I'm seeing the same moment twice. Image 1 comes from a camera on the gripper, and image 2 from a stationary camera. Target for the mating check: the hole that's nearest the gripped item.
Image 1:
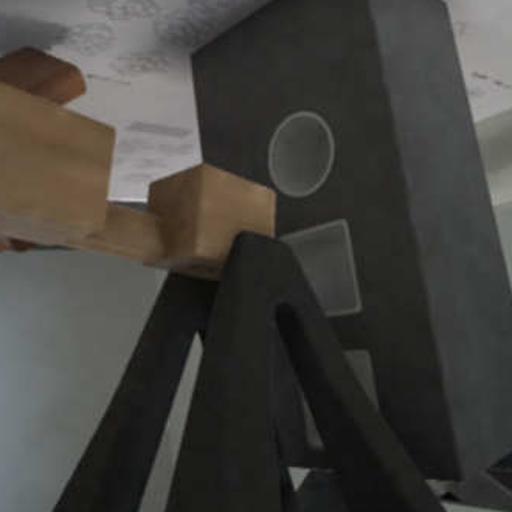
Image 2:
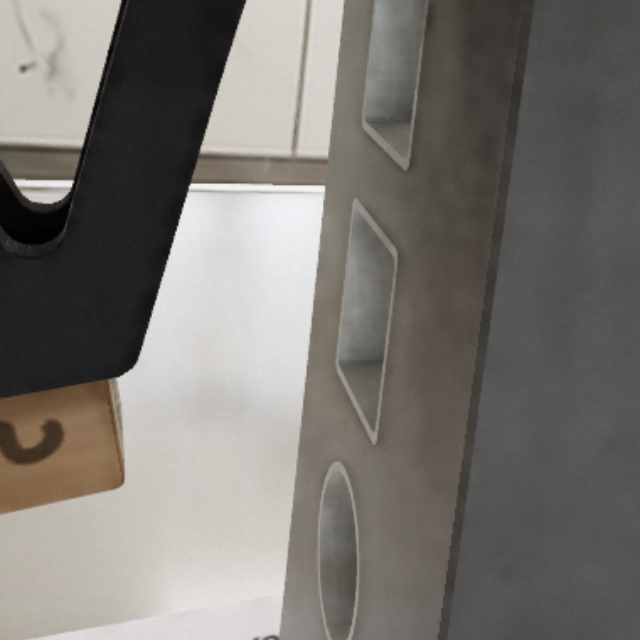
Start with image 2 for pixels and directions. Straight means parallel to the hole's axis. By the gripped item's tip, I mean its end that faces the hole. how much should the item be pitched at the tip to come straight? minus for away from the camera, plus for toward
-5°
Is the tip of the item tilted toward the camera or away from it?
toward
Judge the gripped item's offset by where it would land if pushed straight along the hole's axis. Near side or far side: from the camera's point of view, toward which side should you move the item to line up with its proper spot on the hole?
Near side
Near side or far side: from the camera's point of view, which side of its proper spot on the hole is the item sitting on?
Far side
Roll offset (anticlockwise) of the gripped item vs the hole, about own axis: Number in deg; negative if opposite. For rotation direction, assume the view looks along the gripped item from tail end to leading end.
-3
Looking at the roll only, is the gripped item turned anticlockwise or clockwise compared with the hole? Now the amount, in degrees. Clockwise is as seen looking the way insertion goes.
clockwise, 3°
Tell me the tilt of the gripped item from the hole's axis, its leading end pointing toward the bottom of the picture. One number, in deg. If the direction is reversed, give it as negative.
-10
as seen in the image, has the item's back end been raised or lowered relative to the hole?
it's been lowered.
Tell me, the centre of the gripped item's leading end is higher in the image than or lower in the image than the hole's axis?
lower
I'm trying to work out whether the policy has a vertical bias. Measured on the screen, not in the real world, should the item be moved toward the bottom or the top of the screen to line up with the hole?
Top
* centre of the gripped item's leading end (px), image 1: (246, 237)
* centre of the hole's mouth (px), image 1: (317, 271)
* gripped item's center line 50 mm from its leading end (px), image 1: (31, 173)
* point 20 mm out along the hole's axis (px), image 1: (264, 274)
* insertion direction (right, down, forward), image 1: [0.69, 0.06, 0.72]
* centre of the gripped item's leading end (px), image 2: (112, 376)
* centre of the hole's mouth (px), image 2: (364, 315)
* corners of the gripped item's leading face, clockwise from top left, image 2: (98, 270), (122, 409), (127, 491), (100, 337)
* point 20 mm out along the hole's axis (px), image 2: (186, 316)
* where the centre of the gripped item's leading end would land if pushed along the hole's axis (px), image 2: (352, 370)
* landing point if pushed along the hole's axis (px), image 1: (320, 239)
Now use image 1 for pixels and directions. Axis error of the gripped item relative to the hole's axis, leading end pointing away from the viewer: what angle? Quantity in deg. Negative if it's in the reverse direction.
-1
